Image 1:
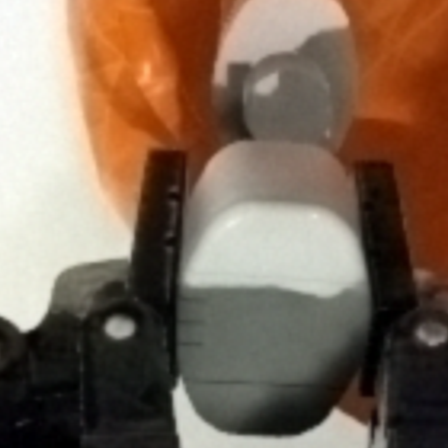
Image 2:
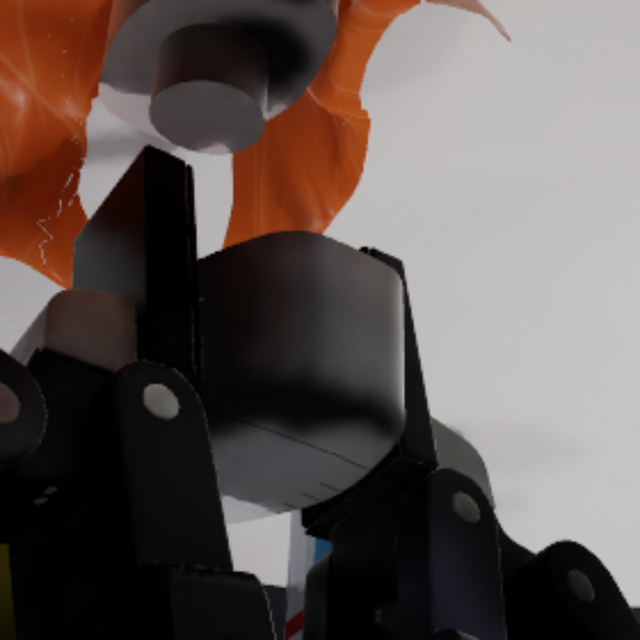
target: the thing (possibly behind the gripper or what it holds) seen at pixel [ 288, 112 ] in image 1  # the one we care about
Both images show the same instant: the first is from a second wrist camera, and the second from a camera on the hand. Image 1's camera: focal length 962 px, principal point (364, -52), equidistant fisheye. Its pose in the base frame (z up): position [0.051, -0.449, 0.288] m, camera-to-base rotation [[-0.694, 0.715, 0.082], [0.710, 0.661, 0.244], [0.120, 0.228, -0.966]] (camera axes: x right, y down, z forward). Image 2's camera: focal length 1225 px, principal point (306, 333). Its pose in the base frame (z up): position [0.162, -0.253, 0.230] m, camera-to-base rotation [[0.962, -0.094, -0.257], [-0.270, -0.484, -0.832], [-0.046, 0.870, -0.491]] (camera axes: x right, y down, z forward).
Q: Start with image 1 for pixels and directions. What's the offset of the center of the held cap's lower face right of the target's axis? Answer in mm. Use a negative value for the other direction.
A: -6.1
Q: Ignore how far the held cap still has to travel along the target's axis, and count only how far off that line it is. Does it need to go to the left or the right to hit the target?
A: right
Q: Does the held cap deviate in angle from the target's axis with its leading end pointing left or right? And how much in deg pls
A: 0°
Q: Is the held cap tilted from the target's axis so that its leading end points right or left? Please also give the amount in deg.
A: 0°
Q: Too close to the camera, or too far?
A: Too far.
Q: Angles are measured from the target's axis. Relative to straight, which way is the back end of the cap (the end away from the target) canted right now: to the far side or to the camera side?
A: Far side
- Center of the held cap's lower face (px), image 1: (267, 258)
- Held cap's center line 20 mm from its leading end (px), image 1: (271, 330)
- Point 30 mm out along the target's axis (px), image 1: (296, 179)
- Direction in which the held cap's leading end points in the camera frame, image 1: [-0.12, -0.26, 0.96]
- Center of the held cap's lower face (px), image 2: (253, 323)
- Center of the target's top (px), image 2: (207, 119)
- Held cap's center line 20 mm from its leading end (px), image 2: (245, 457)
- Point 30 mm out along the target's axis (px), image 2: (189, 283)
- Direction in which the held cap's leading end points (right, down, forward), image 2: [0.03, -0.86, 0.52]
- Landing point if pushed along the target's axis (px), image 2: (270, 96)
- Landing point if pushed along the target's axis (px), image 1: (261, 158)
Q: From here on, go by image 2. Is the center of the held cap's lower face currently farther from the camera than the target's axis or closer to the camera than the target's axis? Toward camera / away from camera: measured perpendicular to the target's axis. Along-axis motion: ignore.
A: Closer
